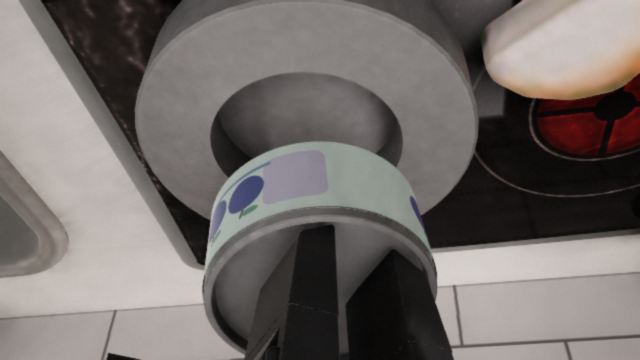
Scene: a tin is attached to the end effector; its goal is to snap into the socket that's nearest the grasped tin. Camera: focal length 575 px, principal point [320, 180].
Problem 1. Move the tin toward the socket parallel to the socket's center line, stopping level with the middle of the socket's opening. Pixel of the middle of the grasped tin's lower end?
[317, 147]

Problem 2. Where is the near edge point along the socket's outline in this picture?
[308, 72]

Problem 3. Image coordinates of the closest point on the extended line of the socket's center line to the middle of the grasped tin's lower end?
[302, 227]

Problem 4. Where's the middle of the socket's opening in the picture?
[306, 148]

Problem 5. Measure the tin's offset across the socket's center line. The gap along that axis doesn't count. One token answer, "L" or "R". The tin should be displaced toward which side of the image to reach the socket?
L

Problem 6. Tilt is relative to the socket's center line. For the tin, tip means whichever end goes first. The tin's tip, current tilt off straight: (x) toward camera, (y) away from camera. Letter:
y

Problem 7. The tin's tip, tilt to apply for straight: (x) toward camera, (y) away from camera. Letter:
x

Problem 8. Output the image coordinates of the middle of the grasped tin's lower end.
[315, 226]

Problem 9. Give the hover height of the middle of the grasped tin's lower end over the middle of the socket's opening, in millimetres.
34.3 mm

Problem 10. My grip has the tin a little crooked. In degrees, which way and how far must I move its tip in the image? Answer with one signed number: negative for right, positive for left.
-4°

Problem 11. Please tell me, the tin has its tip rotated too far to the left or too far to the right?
Too far to the left.

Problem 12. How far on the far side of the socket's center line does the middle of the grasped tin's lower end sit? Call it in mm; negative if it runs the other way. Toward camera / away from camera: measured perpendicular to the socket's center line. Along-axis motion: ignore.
-0.7

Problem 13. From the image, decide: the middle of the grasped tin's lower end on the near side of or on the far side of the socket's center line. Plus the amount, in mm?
Near side, 0.7 mm

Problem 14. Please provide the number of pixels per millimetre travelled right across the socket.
2.9
